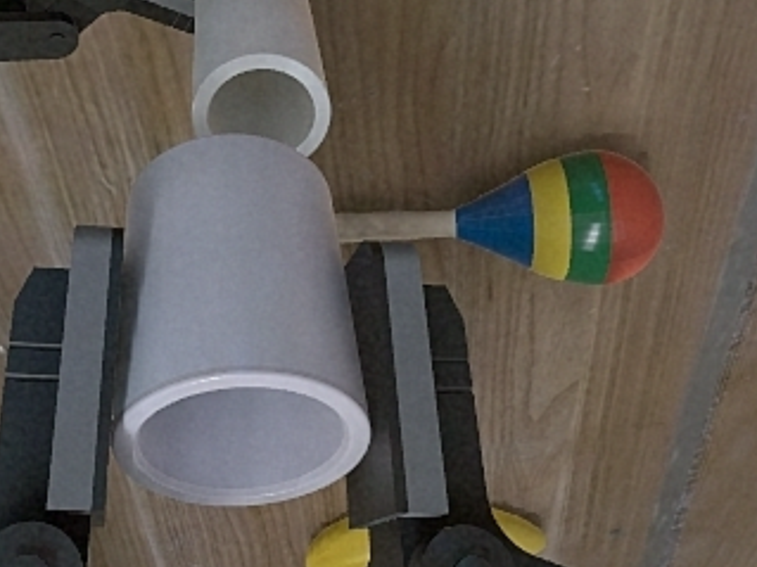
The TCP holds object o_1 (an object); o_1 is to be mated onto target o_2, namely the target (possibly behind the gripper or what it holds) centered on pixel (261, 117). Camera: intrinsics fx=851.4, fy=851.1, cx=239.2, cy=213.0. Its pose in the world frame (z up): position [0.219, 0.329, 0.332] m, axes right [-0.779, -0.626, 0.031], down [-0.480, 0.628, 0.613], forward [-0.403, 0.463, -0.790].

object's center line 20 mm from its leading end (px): (234, 304)
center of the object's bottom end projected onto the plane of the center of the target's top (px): (226, 121)
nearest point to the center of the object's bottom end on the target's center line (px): (270, 205)
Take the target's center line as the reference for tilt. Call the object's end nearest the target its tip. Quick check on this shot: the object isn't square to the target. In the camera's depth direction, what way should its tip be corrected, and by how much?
Away from the camera, 8°
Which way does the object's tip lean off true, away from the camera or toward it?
Toward
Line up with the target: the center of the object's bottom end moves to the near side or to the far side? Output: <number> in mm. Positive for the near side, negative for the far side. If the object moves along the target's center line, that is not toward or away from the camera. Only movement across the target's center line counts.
0
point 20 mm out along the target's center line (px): (267, 177)
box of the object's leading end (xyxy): [127, 132, 330, 275]
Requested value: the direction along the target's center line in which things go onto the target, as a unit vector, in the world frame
[0.00, 0.00, -1.00]
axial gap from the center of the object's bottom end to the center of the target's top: 28 mm
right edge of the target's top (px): (332, 112)
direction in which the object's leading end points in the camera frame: [-0.05, -0.71, 0.70]
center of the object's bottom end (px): (229, 210)
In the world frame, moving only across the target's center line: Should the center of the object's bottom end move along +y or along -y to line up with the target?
-y
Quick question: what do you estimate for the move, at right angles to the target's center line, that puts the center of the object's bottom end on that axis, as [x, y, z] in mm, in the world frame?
[-4.8, -4.9, 0.0]
